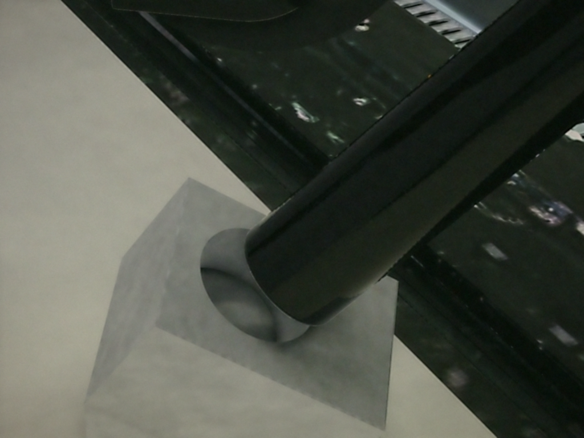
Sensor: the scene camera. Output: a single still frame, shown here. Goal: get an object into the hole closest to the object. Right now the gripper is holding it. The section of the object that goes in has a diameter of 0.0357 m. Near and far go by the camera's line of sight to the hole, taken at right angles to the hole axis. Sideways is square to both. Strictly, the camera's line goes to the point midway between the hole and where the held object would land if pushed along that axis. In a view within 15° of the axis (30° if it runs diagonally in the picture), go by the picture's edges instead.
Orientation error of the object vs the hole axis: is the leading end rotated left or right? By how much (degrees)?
5 degrees left
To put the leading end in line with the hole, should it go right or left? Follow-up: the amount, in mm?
5 mm left
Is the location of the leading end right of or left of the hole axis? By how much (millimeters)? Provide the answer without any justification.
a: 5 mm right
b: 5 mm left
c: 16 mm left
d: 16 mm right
a
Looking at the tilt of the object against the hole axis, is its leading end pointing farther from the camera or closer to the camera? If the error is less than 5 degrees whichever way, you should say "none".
closer
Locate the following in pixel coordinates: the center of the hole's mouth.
(258, 283)
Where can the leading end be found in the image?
(285, 278)
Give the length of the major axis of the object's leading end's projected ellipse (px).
119
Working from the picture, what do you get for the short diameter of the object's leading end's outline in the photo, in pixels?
56
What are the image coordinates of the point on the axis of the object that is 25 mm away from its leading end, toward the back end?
(344, 229)
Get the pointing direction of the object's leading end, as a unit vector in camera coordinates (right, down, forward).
[-0.68, 0.58, 0.44]
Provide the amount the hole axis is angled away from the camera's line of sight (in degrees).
46
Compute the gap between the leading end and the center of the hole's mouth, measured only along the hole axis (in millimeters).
7
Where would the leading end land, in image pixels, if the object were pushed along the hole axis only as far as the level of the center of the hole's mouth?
(274, 289)
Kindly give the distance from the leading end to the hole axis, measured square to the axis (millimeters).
5
